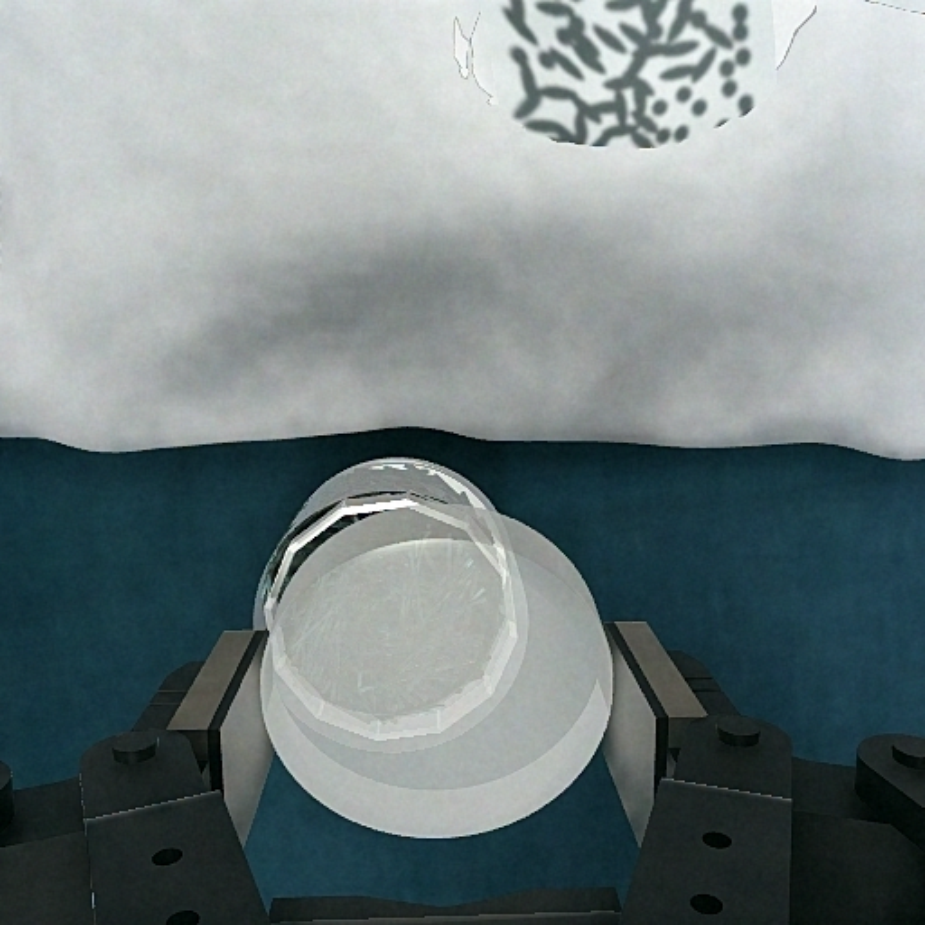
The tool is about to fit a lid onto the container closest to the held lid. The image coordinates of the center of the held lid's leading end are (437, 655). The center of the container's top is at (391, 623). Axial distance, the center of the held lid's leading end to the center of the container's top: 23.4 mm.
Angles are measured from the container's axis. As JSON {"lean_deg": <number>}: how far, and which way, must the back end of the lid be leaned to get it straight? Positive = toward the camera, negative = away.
{"lean_deg": 10}
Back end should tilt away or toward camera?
toward
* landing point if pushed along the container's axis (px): (437, 608)
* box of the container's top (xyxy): [268, 503, 514, 737]
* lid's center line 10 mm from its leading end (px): (438, 690)
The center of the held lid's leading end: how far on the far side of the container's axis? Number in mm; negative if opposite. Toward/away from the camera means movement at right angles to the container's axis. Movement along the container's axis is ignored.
-3.5
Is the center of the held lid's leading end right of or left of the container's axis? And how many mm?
right, 8.3 mm
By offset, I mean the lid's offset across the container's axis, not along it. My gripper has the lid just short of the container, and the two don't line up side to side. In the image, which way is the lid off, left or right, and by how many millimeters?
Right, 8.3 mm
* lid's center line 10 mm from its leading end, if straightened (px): (437, 680)
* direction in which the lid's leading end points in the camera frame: [-0.04, -0.35, 0.94]
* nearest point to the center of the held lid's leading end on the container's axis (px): (385, 672)
